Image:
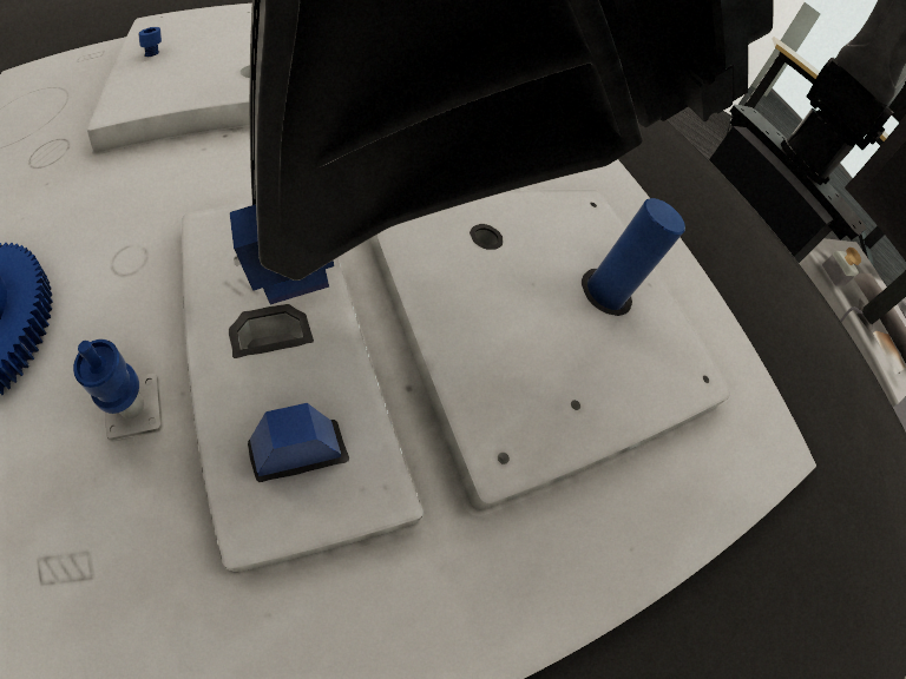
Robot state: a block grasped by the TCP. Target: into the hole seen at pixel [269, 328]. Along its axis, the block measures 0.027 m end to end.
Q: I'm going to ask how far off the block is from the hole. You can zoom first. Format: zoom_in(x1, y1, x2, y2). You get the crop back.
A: zoom_in(190, 220, 380, 410)
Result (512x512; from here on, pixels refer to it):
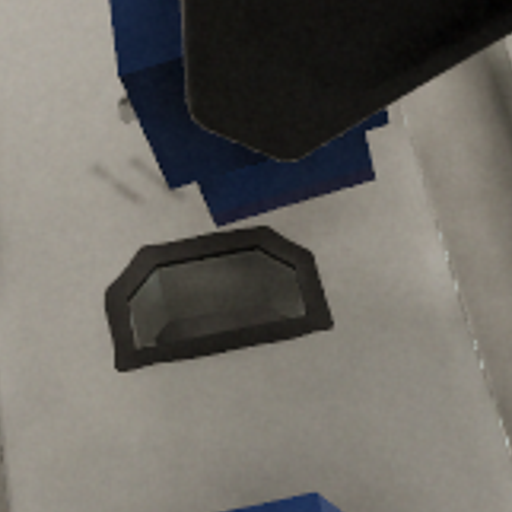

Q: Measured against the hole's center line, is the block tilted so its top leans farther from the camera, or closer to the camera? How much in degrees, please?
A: 2° closer

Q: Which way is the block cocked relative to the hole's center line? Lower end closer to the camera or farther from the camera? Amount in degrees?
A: 2° farther

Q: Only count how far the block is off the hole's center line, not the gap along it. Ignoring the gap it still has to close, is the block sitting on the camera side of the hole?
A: No

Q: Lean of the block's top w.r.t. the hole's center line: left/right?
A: Left

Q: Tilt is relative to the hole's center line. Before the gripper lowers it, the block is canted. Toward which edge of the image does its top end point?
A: Left

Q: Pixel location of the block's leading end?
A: [288, 172]

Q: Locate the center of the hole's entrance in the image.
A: [213, 292]

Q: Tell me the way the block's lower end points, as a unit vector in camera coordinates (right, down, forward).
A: [-0.09, 0.48, 0.87]

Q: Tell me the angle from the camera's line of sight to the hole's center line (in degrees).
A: 33

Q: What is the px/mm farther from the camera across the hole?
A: 8.0

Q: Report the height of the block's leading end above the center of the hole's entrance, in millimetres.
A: 12.9

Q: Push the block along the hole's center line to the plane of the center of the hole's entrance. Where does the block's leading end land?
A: [291, 247]

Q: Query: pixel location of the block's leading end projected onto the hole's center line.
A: [202, 219]
